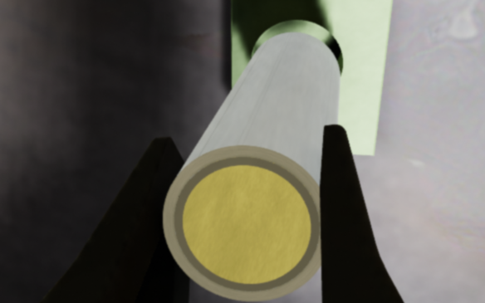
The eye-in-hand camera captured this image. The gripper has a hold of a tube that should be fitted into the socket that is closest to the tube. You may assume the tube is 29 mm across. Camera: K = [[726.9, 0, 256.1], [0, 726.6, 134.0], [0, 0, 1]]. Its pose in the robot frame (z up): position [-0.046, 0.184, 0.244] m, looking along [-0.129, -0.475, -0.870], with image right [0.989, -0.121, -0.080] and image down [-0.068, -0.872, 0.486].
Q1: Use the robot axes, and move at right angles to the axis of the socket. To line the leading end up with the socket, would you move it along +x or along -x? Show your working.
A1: Move right ≈ 0.6 mm, along [0.99, -0.17, 0.00]
Move to the far side ≈ -0.2 mm, along [-0.17, -0.99, 0.00]
x: 0.6 × 0.99 + -0.2 × -0.17 = 0.6 mm
Answer: +x

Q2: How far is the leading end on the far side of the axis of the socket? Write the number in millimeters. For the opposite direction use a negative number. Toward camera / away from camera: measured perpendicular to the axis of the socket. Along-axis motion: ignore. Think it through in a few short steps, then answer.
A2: Leading end at (293, 78), socket at (296, 63)
Gap along the axis ≈ 10.9 mm
Pushed straight in, it lands at (294, 64)
Its miss has a component of 0.6 px to the far side
Scale that way ≈ 2.82 px/mm
Offset = 0.6 / 2.82 = 0.2 mm
Answer: 0.2

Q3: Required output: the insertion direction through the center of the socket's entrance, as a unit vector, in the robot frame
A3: [0.00, 0.00, -1.00]

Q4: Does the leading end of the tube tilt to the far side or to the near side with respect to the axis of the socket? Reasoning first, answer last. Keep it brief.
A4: Leading end at (293, 78)
50 mm back along its center line: (278, 124)
If it were straight, that would be at (286, 160)
The difference has a component of 33.7 px to the near side
At about 3.46 px/mm, that's 33.7 / 3.46 = 9.7 mm
Its back end leans asin(9.7 / 50) = 11° that way, so its leading end points to the far side
Answer: Far side

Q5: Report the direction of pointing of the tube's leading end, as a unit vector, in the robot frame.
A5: [0.02, -0.20, -0.98]

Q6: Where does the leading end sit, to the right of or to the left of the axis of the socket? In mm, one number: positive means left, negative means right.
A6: 0.6
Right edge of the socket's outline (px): (342, 67)
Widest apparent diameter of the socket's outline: 92 px
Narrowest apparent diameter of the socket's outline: 84 px
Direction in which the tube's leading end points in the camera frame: [0.12, -0.30, 0.95]
